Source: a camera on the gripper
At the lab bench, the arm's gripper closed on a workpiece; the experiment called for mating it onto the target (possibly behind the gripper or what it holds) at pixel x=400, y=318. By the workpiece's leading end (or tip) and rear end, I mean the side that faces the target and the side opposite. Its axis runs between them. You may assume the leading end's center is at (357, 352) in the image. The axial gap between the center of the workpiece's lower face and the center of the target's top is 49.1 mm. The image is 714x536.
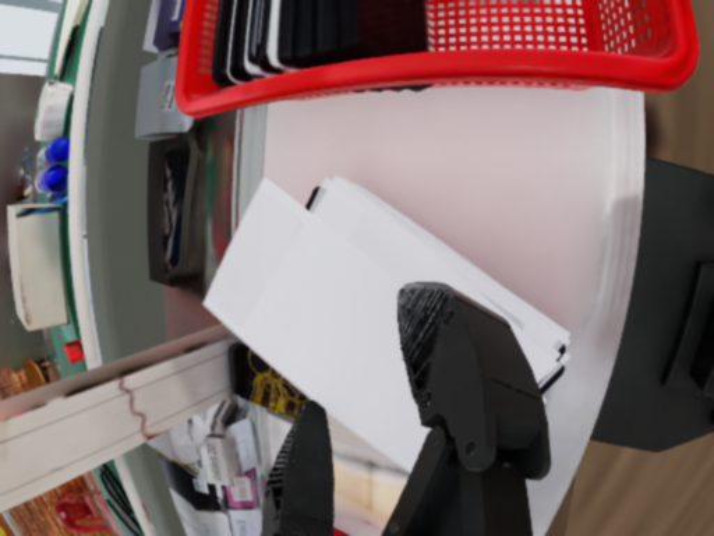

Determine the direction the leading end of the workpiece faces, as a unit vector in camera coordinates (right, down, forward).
[0.33, -0.27, 0.91]
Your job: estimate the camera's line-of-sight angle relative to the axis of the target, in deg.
26.8°
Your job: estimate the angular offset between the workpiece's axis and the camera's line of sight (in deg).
34.6°
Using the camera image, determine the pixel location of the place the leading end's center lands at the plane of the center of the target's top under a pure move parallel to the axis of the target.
(394, 324)
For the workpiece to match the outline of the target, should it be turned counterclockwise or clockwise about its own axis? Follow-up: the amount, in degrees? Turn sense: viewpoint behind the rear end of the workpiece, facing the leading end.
counterclockwise, 1.1°
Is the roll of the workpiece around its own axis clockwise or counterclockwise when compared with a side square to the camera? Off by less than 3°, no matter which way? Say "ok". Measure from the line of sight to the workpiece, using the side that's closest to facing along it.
clockwise
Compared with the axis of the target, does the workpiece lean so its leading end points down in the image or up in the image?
up
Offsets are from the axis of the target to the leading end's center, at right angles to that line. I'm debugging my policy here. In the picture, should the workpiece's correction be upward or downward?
Upward
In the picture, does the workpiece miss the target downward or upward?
It misses downward in the picture.
